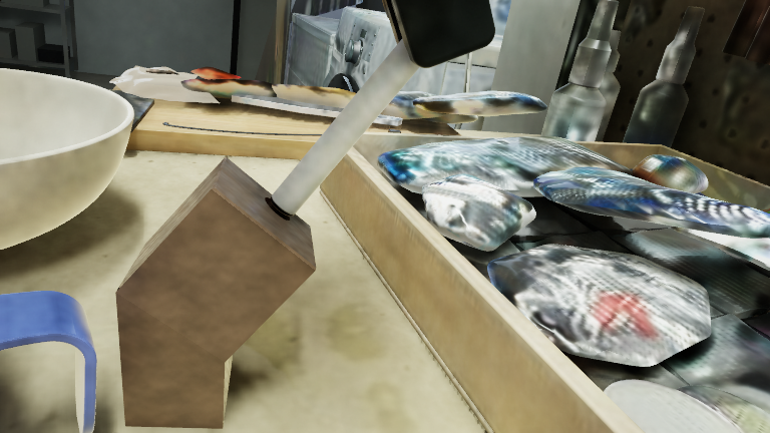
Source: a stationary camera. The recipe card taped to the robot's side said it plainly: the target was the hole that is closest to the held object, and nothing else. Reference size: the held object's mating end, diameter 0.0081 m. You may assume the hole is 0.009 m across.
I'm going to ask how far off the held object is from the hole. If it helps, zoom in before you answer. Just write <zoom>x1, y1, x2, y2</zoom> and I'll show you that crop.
<zoom>240, 110, 380, 250</zoom>
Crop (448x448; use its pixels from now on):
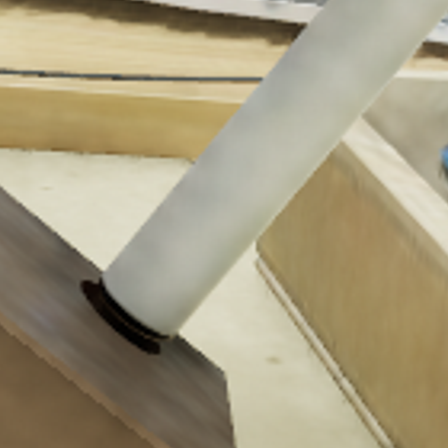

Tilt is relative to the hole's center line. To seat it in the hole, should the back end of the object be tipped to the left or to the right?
right

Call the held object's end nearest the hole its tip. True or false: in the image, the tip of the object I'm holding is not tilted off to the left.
True

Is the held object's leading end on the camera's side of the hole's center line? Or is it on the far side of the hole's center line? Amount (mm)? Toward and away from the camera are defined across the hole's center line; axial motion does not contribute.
0.2 mm to the far side
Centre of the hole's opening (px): (121, 317)
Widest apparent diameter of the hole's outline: 106 px
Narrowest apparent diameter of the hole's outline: 27 px
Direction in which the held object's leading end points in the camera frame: [-0.65, 0.73, 0.18]

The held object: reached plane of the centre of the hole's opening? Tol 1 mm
Yes
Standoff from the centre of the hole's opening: 0.8 mm
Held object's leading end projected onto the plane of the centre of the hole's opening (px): (125, 320)
